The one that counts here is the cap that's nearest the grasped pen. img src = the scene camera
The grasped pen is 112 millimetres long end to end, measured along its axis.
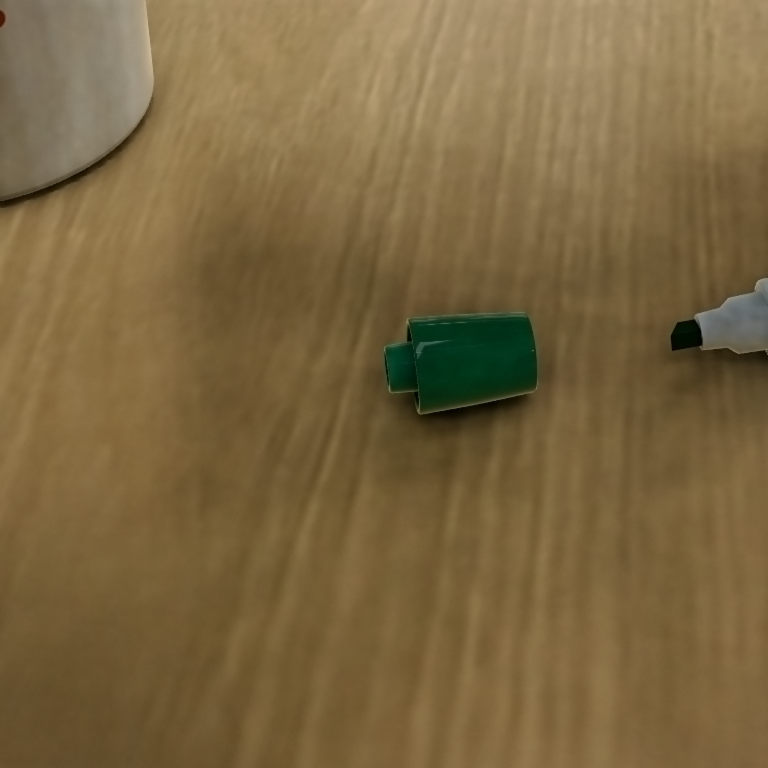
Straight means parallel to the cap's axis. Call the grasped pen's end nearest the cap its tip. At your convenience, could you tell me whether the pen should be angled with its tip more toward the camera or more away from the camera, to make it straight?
Toward
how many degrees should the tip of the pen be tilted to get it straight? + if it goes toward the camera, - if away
+5°
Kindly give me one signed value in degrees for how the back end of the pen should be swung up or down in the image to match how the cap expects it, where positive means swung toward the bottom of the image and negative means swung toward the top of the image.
+3°
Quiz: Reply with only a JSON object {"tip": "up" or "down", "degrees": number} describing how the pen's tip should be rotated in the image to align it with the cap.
{"tip": "up", "degrees": 3}
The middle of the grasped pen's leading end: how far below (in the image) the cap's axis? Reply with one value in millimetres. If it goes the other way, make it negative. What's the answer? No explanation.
+1.0
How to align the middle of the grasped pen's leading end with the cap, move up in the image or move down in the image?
up
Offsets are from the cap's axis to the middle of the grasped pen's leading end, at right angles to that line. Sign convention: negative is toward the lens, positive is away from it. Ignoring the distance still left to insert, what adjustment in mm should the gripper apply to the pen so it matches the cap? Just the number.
-2.4
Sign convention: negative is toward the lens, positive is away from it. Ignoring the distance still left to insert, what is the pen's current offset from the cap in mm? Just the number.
2.4
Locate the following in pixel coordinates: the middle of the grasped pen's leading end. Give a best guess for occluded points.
(669, 339)
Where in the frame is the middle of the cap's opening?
(530, 351)
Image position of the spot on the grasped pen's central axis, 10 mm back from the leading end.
(719, 330)
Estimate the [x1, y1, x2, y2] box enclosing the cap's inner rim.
[524, 317, 537, 386]
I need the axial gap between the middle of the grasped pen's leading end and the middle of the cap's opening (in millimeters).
27.9
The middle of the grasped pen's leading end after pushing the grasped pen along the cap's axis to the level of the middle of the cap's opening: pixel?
(529, 357)
